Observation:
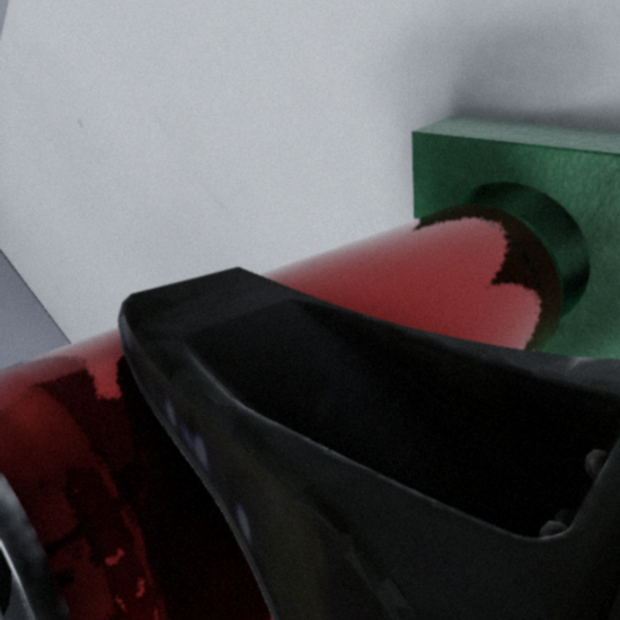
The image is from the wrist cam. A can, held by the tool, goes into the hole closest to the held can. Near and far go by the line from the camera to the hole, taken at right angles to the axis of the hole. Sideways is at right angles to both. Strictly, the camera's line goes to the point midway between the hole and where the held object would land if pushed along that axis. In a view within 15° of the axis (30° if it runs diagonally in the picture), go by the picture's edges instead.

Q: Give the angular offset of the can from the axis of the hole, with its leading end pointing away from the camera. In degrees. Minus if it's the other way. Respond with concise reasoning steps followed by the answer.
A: Leading end at (490, 279)
50 mm back along its center line: (410, 333)
If it were straight, that would be at (420, 357)
The difference has a component of 8.7 px closer to the camera
At about 2.66 px/mm, that's 8.7 / 2.66 = 3.3 mm
Its rear end leans asin(3.3 / 50) = 4° that way, so its leading end points farther from the camera
Answer: 4

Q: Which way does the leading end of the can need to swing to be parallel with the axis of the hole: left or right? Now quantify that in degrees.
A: 7 deg left

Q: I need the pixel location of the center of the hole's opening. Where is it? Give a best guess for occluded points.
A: (511, 256)

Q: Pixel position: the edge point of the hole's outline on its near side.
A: (558, 203)

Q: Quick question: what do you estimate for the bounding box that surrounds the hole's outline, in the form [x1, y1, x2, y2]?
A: [442, 182, 589, 325]

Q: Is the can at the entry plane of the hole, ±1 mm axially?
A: no

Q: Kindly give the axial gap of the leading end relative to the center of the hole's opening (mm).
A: 20.6

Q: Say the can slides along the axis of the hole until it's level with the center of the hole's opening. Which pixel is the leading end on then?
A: (511, 256)
